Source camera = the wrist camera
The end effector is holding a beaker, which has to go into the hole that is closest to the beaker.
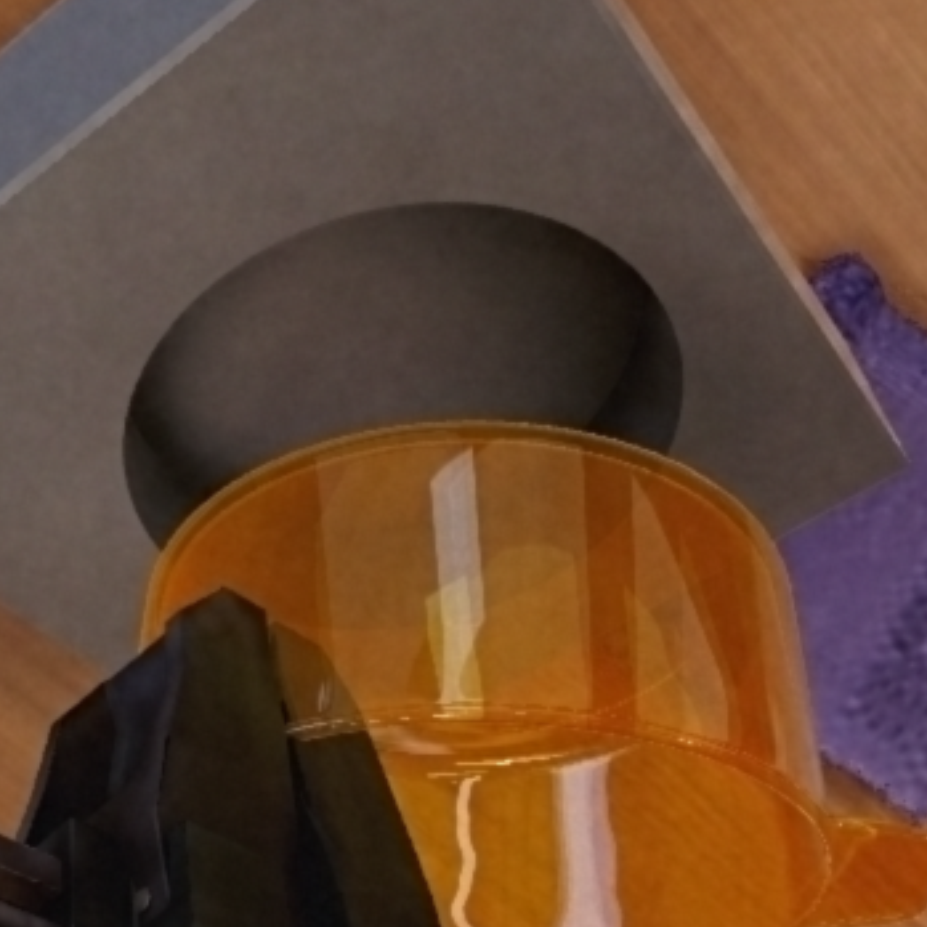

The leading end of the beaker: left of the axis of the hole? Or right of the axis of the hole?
Right

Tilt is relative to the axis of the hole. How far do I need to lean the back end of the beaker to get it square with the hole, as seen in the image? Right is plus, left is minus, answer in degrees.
11.1°

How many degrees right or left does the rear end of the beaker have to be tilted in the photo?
11.1° right.

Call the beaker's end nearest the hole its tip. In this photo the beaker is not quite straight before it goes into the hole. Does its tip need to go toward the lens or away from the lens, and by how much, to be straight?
Away from the lens, 6.3°

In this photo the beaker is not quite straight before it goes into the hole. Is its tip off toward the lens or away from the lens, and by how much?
Toward the lens, 6.3°

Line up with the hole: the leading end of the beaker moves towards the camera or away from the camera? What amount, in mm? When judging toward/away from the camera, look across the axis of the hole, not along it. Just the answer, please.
Away, 7 mm

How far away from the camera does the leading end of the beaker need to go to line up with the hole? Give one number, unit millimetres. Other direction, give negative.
7

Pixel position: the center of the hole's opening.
(405, 444)

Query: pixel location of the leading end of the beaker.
(463, 613)

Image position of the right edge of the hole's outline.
(683, 372)

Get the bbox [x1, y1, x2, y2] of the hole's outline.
[123, 202, 683, 629]

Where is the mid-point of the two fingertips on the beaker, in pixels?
(198, 672)

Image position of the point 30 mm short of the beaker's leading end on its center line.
(465, 825)

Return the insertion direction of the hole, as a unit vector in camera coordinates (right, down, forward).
[-0.13, -0.76, 0.64]

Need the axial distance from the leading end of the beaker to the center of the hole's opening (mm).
40 mm

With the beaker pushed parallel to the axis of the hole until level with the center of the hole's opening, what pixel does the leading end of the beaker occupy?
(411, 406)

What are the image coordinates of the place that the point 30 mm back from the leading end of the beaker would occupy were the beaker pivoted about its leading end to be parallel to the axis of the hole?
(511, 804)
